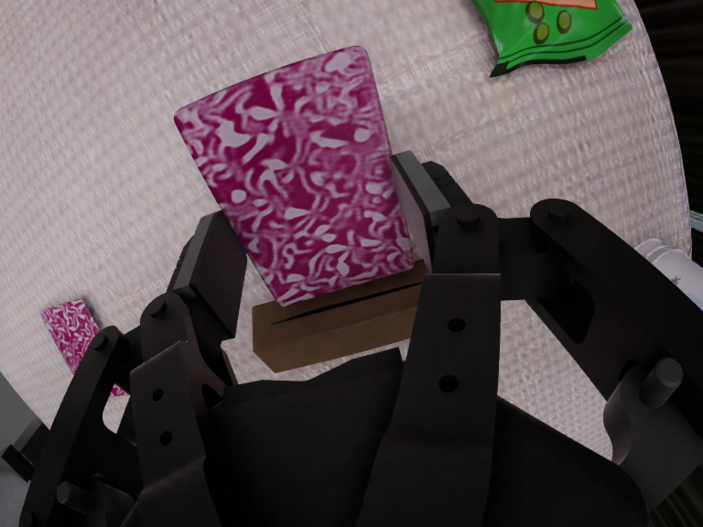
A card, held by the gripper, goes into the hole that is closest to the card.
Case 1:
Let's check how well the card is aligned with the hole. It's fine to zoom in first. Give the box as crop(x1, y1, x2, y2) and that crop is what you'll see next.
crop(150, 10, 540, 400)
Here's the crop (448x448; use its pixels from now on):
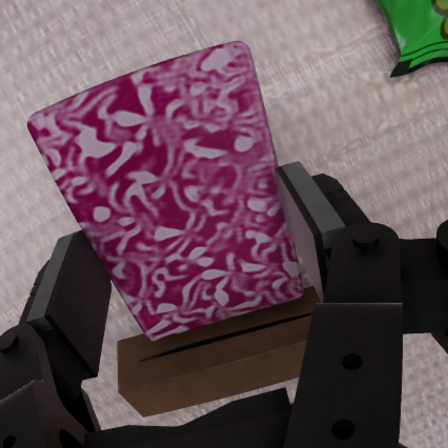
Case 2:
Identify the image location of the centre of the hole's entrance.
[232, 334]
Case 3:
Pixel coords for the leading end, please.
[226, 319]
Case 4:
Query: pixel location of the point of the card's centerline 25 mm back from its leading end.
[204, 267]
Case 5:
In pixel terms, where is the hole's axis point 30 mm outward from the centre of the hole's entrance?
[211, 280]
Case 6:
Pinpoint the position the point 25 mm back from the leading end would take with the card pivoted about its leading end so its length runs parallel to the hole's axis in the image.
[207, 272]
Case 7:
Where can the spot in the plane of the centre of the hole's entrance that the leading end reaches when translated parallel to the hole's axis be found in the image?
[229, 329]
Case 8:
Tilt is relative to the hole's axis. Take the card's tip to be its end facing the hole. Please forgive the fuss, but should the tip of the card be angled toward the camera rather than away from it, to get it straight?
No
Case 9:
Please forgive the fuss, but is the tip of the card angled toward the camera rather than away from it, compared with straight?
Yes
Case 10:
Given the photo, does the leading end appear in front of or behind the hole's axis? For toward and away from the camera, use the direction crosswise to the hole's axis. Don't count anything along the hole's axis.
Behind
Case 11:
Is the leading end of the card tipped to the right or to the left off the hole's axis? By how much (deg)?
Right, 1°
